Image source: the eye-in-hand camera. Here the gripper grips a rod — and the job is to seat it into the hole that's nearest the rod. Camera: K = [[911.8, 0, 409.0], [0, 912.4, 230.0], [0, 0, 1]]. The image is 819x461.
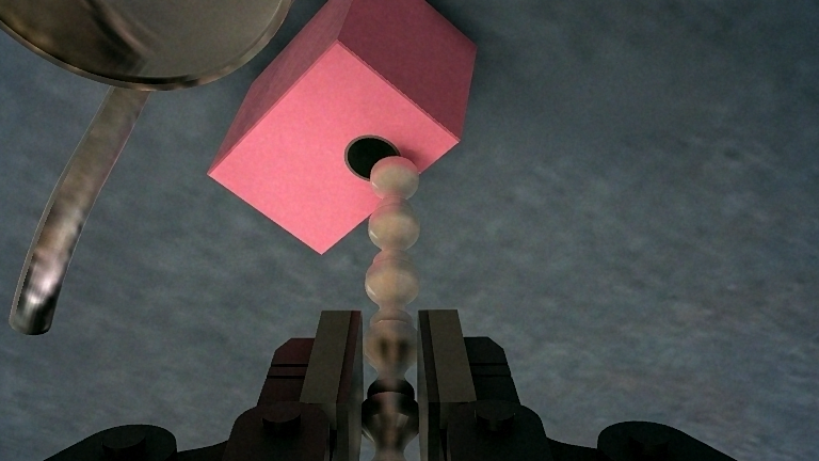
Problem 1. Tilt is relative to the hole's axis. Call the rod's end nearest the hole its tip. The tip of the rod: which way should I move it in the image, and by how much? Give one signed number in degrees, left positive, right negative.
-8.5°

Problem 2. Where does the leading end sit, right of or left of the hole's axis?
right

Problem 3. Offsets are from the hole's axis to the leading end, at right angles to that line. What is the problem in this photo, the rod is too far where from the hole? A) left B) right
B

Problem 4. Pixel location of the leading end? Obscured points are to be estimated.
x=394, y=172

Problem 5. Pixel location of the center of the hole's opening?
x=372, y=159

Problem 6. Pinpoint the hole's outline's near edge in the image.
x=378, y=138

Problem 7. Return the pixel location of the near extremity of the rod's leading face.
x=400, y=154

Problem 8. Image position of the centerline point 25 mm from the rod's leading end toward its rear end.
x=393, y=250

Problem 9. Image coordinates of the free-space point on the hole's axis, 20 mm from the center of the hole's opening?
x=356, y=215

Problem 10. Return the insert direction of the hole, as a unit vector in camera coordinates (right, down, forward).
[0.15, -0.66, 0.74]

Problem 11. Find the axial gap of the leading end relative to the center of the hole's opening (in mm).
4

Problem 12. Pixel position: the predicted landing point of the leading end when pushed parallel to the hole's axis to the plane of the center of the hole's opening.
x=397, y=163
